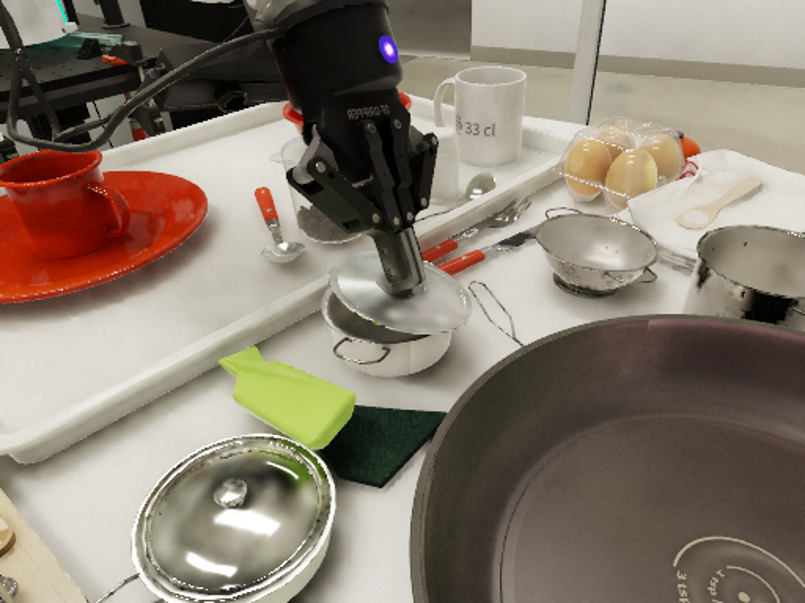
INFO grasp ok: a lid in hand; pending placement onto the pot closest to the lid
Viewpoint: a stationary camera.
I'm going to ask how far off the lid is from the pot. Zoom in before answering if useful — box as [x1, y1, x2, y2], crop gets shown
[230, 150, 500, 420]
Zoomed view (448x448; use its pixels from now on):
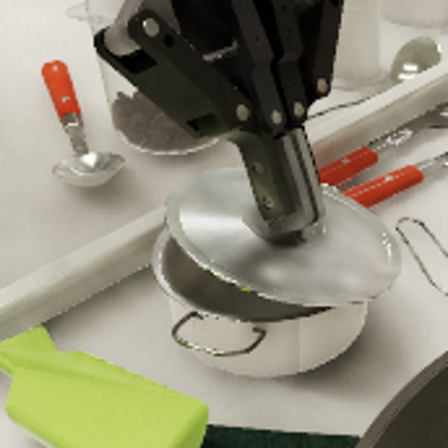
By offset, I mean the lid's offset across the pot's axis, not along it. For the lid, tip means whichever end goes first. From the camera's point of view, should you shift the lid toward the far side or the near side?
The far side
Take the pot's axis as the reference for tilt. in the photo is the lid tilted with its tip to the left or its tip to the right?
left
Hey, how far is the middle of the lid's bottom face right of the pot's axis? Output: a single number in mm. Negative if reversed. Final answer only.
7.9
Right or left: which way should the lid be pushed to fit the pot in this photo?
It should be pushed to the left.
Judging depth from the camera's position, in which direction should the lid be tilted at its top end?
Toward the camera's position
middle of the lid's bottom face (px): (284, 233)
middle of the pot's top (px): (266, 248)
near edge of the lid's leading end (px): (291, 305)
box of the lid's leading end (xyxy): [163, 171, 400, 308]
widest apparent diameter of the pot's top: 230 px
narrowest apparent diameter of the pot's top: 134 px
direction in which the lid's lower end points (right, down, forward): [-0.24, 0.82, 0.51]
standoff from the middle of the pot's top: 17.9 mm
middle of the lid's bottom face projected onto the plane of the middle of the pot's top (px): (285, 268)
